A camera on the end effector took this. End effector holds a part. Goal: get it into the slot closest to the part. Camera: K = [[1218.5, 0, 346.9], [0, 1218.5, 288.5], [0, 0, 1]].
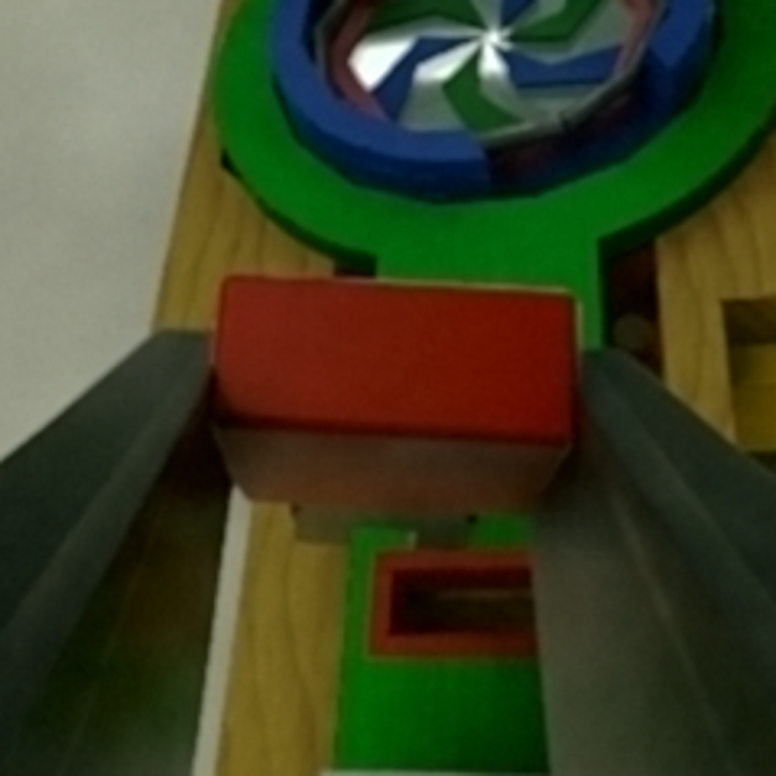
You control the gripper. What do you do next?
Swing the part's tail end 7° left and 18° away from the camera, pivoting on its leading end. Move the part 6 mm right and 6 mm towards the camera. Then guide it straight in.
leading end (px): (381, 530)
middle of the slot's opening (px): (477, 601)
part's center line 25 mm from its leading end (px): (386, 467)
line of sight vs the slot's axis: 23°
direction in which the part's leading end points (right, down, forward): [0.01, 0.38, 0.92]
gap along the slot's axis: 12 mm
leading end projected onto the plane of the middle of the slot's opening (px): (404, 579)
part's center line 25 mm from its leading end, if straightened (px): (320, 400)
